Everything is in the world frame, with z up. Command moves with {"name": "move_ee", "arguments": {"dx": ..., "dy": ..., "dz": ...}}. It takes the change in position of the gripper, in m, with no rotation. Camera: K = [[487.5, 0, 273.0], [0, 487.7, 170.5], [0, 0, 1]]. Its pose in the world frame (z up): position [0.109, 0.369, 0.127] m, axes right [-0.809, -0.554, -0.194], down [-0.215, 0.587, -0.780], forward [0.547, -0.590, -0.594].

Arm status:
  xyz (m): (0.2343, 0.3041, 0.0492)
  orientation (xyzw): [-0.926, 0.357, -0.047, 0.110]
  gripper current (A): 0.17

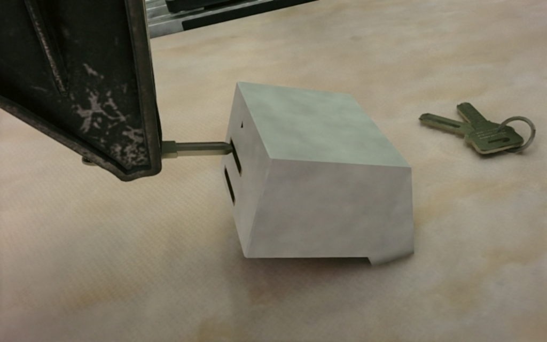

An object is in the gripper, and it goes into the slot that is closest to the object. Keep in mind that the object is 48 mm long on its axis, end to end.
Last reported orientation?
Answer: [-0.926, 0.357, -0.047, 0.110]
